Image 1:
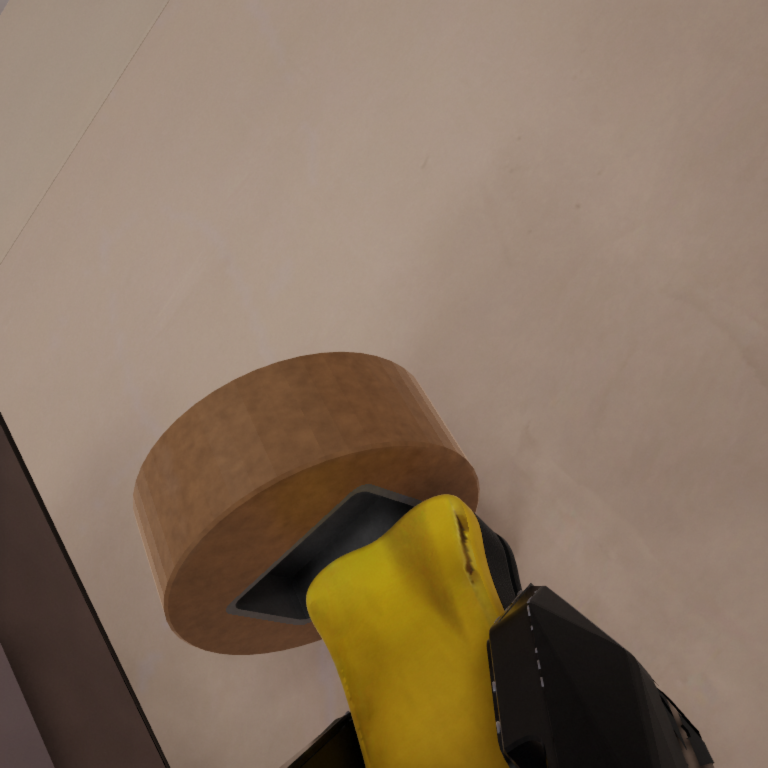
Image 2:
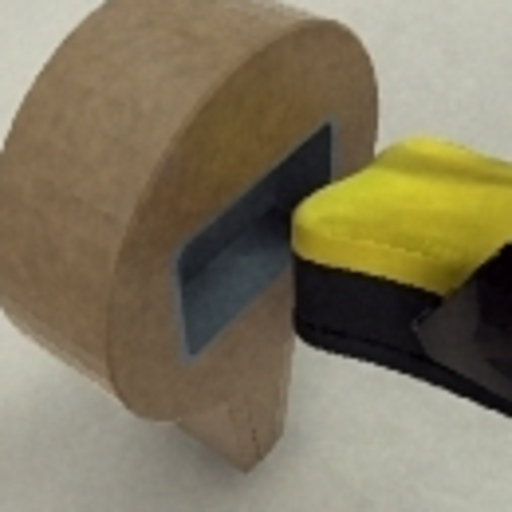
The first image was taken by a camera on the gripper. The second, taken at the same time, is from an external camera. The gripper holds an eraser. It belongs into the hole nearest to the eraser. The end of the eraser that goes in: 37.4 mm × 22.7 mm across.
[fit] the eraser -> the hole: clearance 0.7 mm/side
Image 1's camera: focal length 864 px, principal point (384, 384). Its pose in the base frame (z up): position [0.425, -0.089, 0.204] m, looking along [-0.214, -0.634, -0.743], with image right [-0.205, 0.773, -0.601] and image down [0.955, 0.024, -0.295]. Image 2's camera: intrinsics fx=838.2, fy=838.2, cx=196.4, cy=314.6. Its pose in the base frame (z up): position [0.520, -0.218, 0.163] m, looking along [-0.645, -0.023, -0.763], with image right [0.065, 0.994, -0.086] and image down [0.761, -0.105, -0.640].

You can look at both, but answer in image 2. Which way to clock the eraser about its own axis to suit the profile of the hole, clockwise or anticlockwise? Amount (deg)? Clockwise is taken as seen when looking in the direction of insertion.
11° anticlockwise
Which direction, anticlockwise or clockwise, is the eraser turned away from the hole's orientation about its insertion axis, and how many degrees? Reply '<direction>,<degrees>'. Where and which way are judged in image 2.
clockwise,11
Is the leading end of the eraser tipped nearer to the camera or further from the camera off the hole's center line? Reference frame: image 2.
further
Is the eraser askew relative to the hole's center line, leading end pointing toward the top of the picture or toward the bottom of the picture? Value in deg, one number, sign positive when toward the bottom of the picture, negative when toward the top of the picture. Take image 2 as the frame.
7
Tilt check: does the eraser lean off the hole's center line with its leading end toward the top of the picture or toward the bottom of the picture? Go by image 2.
down
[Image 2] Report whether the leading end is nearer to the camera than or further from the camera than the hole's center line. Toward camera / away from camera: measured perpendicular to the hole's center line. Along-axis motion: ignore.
further
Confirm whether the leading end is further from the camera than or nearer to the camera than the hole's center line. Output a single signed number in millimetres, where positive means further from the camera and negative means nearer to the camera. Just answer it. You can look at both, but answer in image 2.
10.9
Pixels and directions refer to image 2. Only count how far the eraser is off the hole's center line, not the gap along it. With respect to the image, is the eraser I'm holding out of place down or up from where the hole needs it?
up
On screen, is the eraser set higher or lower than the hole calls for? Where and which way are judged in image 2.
higher
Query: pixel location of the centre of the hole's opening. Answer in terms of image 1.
(332, 559)
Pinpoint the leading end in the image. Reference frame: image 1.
(400, 553)
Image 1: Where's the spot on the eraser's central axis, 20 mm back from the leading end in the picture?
(432, 636)
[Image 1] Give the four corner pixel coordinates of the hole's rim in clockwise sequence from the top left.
(228, 608), (360, 487), (431, 512), (307, 620)
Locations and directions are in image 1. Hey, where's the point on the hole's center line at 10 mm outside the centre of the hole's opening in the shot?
(351, 600)
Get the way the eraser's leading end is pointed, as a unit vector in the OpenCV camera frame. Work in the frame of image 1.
[-0.29, -0.62, 0.73]
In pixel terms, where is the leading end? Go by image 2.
(342, 229)
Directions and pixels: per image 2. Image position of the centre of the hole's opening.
(261, 239)
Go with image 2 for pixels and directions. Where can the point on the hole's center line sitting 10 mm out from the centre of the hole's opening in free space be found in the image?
(312, 265)
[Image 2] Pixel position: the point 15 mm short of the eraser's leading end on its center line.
(422, 255)
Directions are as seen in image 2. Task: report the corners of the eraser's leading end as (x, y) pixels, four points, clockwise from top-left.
(280, 207), (397, 133), (392, 247), (286, 328)
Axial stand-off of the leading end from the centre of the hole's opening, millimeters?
7.2 mm
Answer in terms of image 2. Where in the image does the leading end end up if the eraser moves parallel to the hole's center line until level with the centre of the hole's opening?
(307, 212)
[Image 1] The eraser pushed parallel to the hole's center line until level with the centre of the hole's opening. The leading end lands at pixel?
(385, 524)
